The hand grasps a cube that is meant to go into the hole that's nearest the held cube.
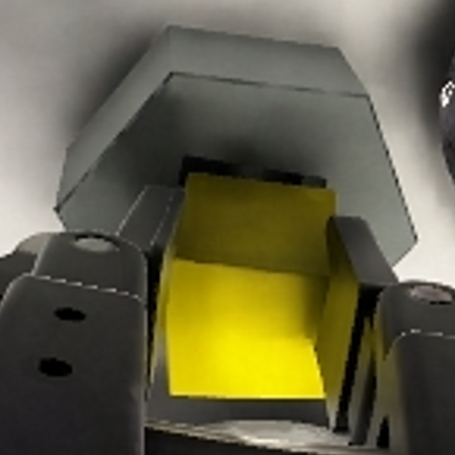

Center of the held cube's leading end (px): (261,244)
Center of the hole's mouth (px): (243,233)
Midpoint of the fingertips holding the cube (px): (251,257)
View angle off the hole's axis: 34 degrees
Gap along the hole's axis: 3.7 mm
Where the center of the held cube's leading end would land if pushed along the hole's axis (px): (258,234)
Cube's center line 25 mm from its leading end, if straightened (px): (280,325)

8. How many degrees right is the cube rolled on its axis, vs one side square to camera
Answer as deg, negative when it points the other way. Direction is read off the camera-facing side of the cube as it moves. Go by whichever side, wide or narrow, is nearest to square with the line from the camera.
-6

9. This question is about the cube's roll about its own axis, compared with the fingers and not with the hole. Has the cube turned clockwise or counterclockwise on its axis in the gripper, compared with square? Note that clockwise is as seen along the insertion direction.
Counterclockwise

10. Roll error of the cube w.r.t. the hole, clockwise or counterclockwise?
Counterclockwise

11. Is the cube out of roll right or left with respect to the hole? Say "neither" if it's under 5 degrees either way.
Left

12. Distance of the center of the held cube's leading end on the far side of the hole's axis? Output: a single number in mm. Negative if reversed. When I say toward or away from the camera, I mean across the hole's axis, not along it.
1.0

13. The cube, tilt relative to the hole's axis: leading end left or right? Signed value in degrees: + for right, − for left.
12

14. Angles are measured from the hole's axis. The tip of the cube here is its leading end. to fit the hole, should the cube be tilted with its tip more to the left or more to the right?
left

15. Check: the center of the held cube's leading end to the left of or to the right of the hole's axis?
Right

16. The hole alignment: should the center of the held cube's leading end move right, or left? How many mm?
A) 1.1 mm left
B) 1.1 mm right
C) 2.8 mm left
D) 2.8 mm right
C
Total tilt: 12 degrees
